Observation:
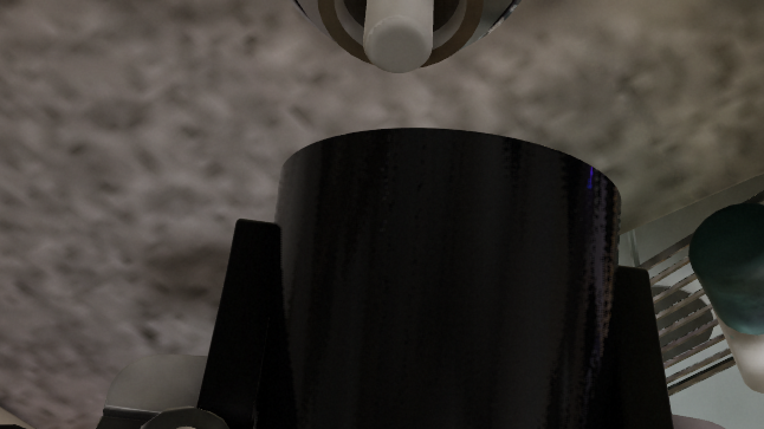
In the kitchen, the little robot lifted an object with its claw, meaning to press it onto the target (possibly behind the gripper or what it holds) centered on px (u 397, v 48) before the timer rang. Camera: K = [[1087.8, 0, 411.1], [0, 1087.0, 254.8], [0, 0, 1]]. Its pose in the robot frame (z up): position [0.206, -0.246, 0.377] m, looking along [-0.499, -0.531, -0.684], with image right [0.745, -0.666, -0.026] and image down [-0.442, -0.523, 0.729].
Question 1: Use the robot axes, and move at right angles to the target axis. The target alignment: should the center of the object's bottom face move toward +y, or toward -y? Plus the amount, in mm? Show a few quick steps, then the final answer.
Move to the right ≈ -9.1 mm, along [0.73, -0.68, 0.00]
Move further from the camera ≈ -3.7 mm, along [-0.68, -0.73, 0.00]
y: -9.1 × -0.68 + -3.7 × -0.73 = 8.9 mm
Answer: 8.9 mm +y
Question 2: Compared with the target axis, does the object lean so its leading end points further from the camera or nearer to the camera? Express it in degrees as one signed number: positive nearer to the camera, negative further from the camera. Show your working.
If it were straight, the object would be seen about 44° from end-on
It's seen about 70° from end-on
Its back end leans 70 - 44 = 26° further from the camera, so its leading end points nearer to the camera
Answer: 26
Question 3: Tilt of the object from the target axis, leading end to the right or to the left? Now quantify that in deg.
4° right
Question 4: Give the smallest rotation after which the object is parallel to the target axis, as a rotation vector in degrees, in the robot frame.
[-17, 21, 0]
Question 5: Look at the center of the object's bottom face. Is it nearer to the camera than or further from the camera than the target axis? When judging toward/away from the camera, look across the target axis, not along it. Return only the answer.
further
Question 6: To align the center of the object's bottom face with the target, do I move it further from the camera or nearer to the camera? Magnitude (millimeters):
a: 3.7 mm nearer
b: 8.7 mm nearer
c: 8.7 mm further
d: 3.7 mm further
a
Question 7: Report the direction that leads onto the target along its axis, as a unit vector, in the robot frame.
[0.00, 0.00, -1.00]
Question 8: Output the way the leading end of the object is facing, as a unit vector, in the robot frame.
[0.35, 0.28, -0.89]
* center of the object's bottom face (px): (449, 196)
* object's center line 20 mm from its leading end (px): (438, 322)
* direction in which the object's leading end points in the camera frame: [0.09, -0.95, 0.29]
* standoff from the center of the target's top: 32.4 mm
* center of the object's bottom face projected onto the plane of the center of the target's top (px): (449, 67)
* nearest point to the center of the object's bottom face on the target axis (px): (390, 176)
